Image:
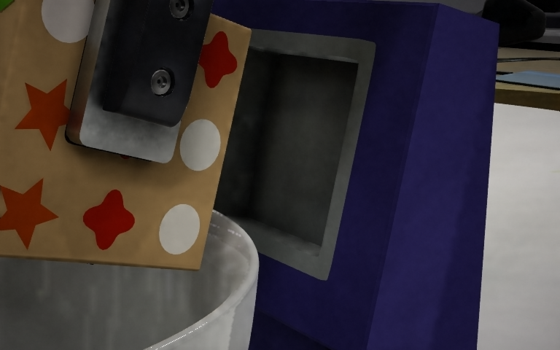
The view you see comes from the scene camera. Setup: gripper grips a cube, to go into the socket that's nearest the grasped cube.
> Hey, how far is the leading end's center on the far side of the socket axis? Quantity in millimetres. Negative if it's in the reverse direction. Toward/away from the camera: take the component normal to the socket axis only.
-28
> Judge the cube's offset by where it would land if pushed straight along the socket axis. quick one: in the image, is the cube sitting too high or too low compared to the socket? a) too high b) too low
b
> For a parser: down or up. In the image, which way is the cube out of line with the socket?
down
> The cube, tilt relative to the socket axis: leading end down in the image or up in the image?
Down
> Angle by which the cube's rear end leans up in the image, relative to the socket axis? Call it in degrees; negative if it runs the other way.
3.2
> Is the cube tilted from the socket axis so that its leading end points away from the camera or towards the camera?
Away
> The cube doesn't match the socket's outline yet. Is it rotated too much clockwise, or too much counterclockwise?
It's rotated too much counterclockwise.
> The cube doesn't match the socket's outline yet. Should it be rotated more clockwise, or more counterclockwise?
It should be rotated more clockwise.
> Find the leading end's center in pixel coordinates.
(155, 135)
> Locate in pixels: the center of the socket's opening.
(278, 143)
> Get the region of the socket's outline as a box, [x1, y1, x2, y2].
[210, 44, 360, 259]
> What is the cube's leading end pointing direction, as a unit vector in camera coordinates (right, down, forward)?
[0.67, 0.13, 0.73]
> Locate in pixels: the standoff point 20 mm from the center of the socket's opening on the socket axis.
(225, 135)
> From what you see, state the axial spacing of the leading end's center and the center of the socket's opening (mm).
60 mm
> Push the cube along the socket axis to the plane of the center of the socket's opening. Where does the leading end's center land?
(337, 161)
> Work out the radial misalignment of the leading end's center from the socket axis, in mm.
28 mm
